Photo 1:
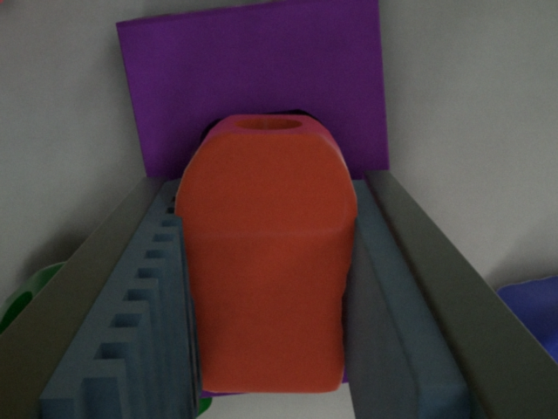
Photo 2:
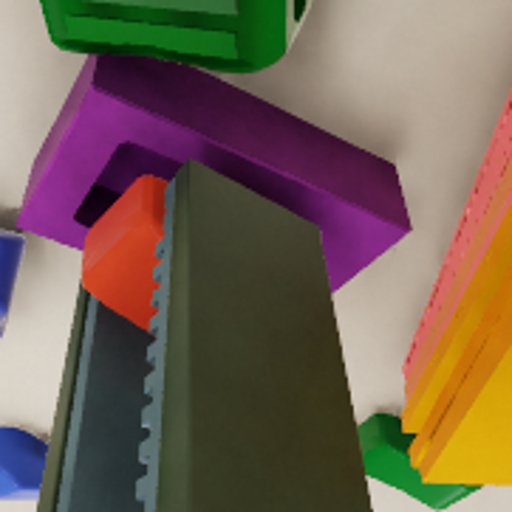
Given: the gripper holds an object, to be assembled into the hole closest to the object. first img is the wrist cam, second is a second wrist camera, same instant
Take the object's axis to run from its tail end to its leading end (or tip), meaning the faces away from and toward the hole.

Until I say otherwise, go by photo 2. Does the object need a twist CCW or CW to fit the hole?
It needs a 7° twist CCW.
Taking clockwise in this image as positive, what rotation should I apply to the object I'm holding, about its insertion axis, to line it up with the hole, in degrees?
-7°
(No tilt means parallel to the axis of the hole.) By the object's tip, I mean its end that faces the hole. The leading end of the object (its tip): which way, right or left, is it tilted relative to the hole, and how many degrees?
Left, 2°
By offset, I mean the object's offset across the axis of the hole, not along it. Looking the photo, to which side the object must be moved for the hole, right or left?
Left
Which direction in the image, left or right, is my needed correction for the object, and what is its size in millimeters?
Left, 1.7 mm
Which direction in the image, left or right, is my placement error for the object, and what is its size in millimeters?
Right, 1.7 mm
